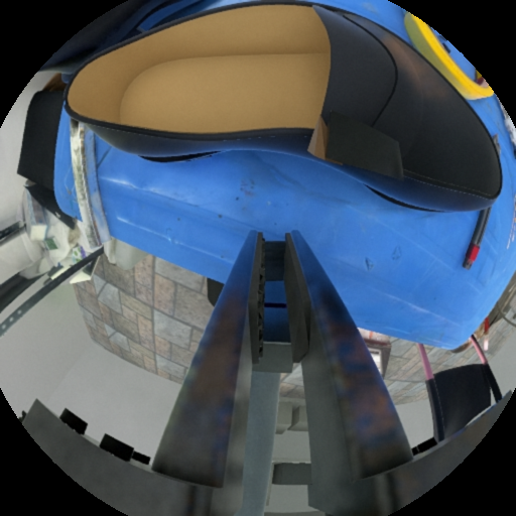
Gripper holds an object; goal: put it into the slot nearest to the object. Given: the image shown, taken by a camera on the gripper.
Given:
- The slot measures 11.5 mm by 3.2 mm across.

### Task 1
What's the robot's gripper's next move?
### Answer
Turn the object 10.0 degrees clockwise, as seen from its back end. Move the object 0.7 mm right and 2.1 mm toward the camera. Then push it straight in.
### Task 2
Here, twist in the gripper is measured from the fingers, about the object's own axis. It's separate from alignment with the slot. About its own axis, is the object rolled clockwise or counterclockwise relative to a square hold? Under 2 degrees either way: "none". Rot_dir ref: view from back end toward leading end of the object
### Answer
counterclockwise
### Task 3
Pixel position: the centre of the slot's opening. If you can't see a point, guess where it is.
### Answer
(274, 305)
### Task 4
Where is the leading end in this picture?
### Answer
(274, 281)
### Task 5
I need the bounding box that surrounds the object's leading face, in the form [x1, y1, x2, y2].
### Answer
[263, 280, 284, 282]
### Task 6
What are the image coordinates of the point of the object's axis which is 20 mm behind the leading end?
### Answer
(275, 241)
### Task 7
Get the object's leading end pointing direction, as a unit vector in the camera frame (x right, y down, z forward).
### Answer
[0.01, 0.90, 0.44]
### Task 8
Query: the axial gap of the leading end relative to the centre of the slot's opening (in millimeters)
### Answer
13.0 mm
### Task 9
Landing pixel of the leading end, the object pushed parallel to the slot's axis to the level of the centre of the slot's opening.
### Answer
(273, 302)
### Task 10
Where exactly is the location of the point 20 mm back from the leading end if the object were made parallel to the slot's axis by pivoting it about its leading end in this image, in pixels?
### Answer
(275, 241)
